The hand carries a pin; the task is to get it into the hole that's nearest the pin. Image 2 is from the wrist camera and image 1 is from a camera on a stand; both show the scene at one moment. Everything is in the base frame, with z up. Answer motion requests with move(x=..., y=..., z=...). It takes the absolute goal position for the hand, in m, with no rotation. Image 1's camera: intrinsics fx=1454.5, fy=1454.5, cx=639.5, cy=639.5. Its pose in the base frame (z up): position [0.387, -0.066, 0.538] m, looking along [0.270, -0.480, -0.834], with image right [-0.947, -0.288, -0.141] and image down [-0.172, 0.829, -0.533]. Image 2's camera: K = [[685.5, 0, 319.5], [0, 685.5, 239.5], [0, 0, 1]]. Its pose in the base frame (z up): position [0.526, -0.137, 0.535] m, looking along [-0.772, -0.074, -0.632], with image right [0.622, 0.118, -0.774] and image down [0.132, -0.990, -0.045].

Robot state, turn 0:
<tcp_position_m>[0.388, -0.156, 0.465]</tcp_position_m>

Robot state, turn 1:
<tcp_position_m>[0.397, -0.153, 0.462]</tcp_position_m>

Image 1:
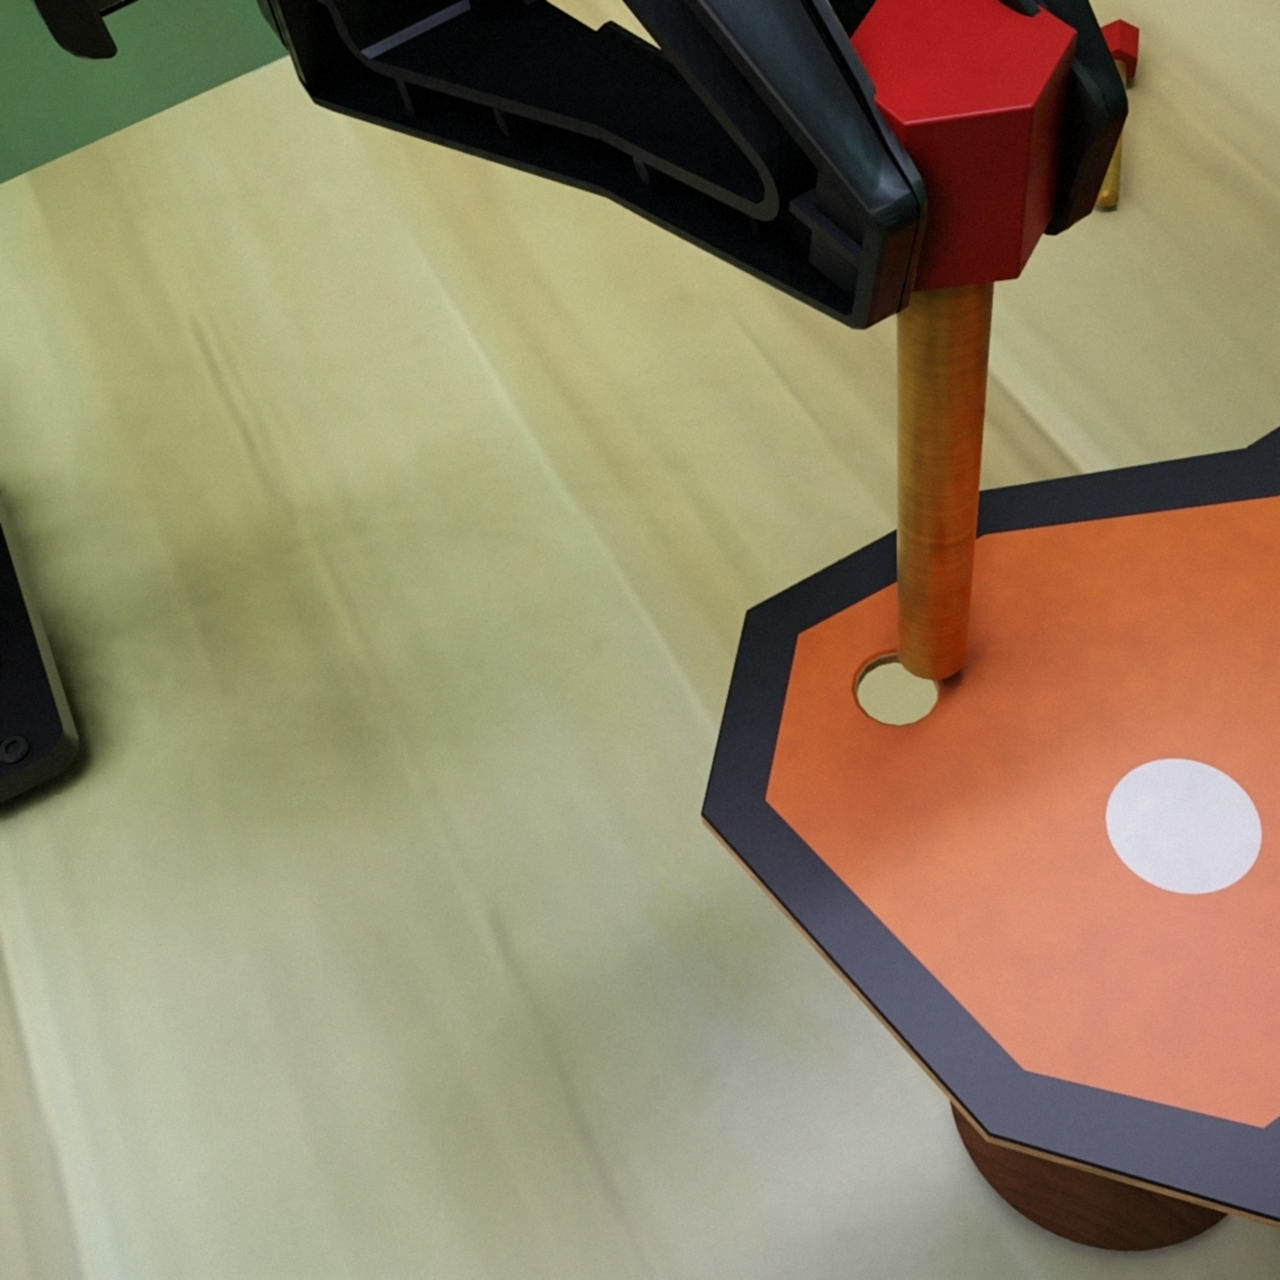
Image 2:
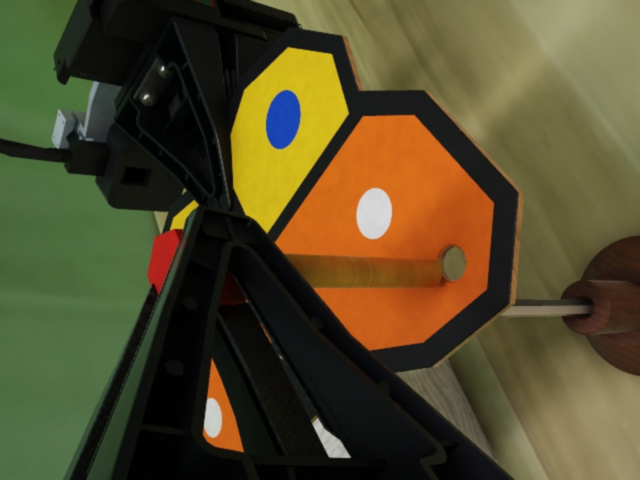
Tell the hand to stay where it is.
move(x=0.397, y=-0.153, z=0.462)
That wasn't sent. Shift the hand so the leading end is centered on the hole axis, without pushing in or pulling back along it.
move(x=0.400, y=-0.150, z=0.462)
